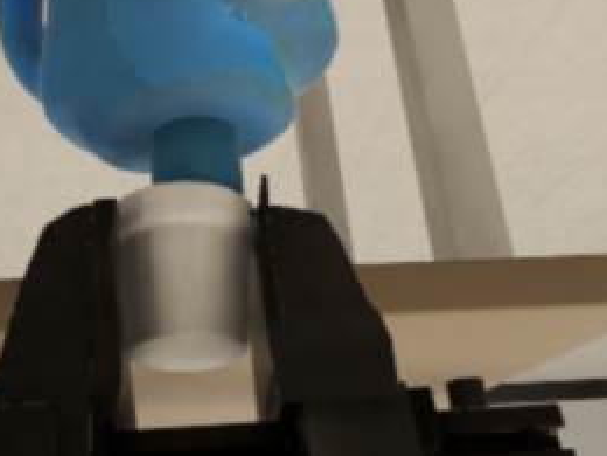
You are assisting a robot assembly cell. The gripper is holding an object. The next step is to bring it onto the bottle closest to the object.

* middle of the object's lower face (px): [181, 217]
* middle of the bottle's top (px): [199, 203]
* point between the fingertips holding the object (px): [180, 219]
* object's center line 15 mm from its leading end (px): [185, 300]
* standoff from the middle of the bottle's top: 1.7 mm
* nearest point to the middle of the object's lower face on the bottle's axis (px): [199, 213]
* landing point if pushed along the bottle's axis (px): [180, 208]
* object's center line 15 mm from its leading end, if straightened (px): [187, 303]
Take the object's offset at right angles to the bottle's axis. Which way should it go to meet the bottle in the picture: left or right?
Right
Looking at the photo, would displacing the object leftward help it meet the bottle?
No
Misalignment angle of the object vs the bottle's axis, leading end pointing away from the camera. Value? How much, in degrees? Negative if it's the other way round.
4.6
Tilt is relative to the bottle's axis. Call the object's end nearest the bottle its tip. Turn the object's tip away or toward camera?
toward
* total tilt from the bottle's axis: 4.7 degrees
